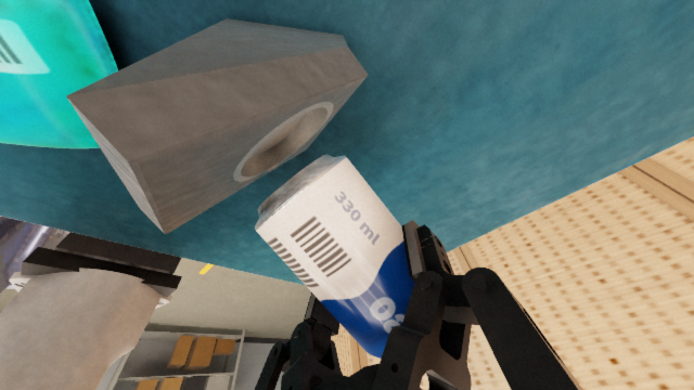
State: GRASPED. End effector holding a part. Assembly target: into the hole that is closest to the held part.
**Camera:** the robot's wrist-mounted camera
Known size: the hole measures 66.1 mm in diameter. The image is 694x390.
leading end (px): (293, 181)
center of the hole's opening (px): (287, 144)
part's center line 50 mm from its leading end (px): (347, 245)
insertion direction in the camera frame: [-0.62, -0.77, -0.12]
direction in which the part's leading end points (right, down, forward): [-0.63, -0.77, -0.12]
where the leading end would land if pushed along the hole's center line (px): (268, 151)
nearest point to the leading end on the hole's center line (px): (309, 171)
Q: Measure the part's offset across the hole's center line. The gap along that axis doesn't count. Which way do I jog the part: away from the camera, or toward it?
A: away
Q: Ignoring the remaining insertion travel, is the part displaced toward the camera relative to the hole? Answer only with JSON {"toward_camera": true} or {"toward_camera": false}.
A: {"toward_camera": true}
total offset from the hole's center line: 17 mm
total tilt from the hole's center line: 0°
